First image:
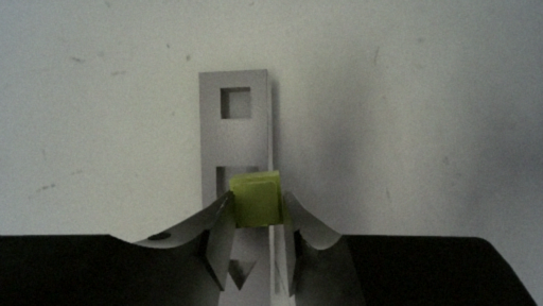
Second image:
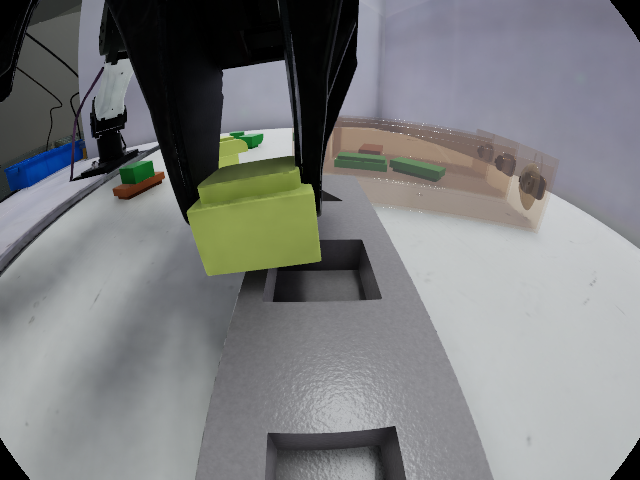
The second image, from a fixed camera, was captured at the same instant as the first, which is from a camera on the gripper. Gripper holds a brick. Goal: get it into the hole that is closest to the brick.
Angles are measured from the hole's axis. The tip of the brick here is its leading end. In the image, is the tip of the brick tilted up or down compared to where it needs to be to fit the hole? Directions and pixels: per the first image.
up

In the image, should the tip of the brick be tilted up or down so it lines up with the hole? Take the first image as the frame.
down

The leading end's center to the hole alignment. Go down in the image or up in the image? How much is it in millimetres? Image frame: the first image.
3.0 mm up

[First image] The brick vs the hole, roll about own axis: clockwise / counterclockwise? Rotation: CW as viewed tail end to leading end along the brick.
Counterclockwise

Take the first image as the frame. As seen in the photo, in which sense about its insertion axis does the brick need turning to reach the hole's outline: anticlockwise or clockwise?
clockwise

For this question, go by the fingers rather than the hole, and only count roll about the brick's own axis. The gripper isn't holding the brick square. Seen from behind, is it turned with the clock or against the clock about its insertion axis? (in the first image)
It's turned against the clock.

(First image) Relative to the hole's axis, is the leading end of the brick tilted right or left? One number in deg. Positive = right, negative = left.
-6

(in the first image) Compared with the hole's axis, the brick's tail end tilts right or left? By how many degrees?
6° right

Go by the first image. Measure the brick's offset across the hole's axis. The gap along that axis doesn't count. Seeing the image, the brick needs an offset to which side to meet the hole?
The left

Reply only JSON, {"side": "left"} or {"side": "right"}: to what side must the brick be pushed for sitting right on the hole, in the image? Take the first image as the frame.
{"side": "left"}
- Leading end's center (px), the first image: (258, 194)
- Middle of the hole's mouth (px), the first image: (237, 187)
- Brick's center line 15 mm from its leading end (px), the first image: (257, 200)
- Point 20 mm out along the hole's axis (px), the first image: (229, 193)
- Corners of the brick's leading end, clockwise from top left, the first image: (234, 174), (278, 170), (282, 213), (238, 217)
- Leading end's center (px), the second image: (266, 242)
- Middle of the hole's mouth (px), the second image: (320, 265)
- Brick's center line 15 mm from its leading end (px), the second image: (257, 197)
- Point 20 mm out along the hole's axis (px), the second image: (321, 207)
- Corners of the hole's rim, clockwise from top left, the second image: (274, 240), (362, 239), (382, 299), (261, 301)
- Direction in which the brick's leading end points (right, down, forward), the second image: [0.09, 0.88, 0.46]
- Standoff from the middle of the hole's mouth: 7.0 mm
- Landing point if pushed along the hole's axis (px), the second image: (268, 260)
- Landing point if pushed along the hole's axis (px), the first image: (259, 192)

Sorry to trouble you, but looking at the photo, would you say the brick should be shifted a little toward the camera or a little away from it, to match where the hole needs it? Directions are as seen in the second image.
toward

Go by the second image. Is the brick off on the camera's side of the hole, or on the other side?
the other side
